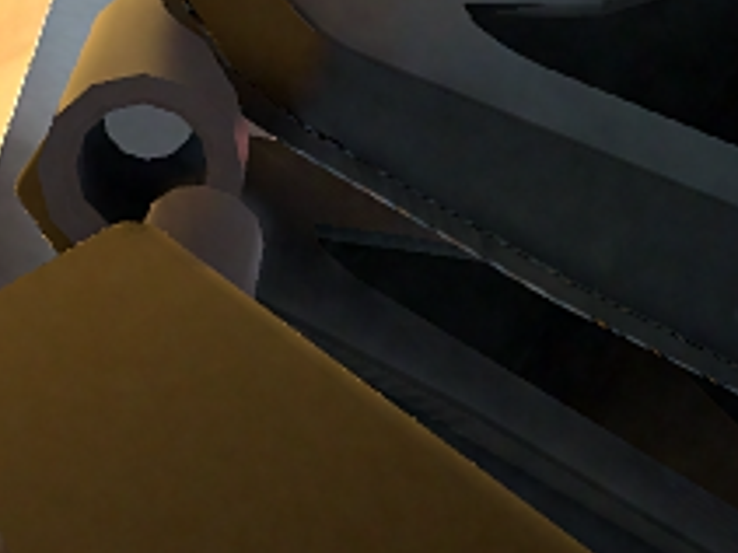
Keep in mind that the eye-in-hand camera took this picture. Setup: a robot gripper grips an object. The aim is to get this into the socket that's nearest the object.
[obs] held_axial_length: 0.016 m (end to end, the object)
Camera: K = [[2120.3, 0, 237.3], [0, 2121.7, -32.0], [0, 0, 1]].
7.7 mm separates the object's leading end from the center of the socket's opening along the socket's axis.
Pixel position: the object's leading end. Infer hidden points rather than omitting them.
(203, 235)
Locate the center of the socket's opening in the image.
(140, 174)
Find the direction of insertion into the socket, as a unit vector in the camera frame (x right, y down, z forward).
[0.03, -0.17, 0.98]
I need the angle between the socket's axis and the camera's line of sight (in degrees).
16°
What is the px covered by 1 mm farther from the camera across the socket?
23.3
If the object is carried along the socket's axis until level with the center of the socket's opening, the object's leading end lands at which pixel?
(212, 179)
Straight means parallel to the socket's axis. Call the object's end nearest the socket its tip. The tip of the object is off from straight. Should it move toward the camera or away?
away
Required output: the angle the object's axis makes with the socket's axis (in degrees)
21°
